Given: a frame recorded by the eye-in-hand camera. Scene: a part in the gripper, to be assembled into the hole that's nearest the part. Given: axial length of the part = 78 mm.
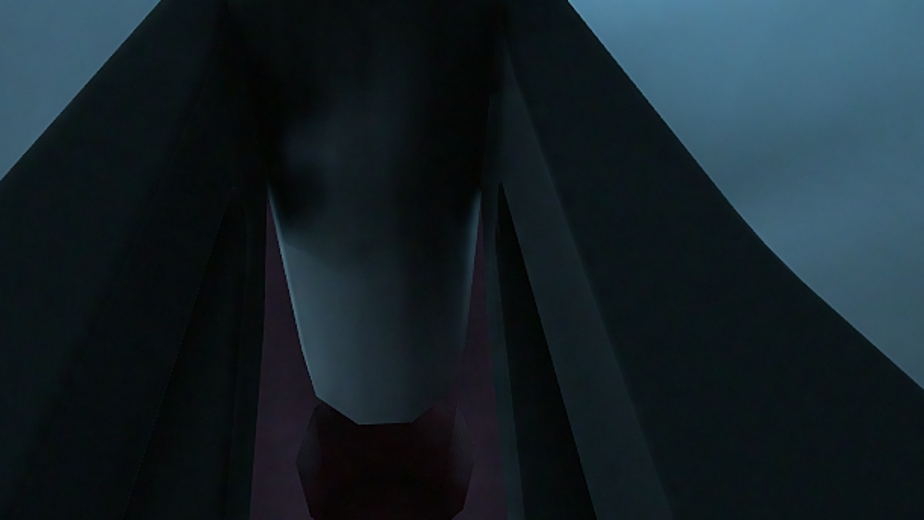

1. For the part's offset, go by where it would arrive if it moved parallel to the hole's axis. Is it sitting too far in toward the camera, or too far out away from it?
Too far out away from it
